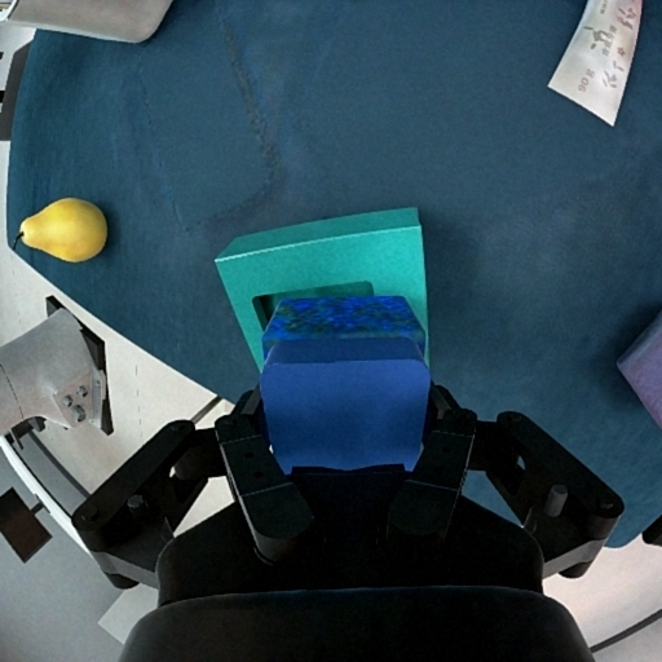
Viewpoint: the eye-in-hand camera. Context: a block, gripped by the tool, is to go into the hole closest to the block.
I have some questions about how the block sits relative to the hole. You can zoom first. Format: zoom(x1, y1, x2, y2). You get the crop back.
zoom(200, 240, 510, 550)
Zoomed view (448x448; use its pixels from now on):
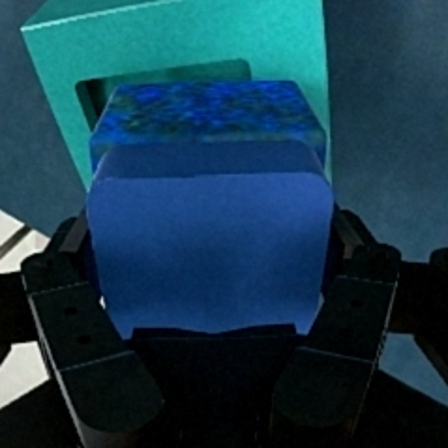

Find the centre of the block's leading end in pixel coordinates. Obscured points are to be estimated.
(208, 165)

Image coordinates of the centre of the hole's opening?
(175, 143)

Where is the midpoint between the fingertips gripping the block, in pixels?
(209, 228)

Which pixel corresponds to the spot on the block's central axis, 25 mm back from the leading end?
(209, 201)

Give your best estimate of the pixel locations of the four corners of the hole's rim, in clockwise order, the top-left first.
(72, 82), (248, 57), (268, 196), (121, 207)

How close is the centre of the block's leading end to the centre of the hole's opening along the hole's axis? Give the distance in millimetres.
11.3 mm

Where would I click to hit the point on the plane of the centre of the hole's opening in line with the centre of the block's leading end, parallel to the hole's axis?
(210, 146)

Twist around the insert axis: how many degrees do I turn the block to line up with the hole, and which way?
8.8°, counterclockwise

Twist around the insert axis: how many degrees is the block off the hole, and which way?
8.8°, clockwise

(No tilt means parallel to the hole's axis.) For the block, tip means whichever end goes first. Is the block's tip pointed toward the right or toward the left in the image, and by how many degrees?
Toward the left, 3.0°

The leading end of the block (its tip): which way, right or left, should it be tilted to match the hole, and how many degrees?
Right, 3.0°

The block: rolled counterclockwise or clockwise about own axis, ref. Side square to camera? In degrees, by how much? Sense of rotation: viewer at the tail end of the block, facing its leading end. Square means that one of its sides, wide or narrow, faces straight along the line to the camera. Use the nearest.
0.5 degrees clockwise

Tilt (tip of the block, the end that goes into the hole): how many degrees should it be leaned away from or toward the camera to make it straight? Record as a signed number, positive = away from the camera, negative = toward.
-12.5°

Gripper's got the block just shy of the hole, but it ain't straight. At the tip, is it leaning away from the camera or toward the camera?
Away

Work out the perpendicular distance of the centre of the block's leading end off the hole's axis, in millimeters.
13.3
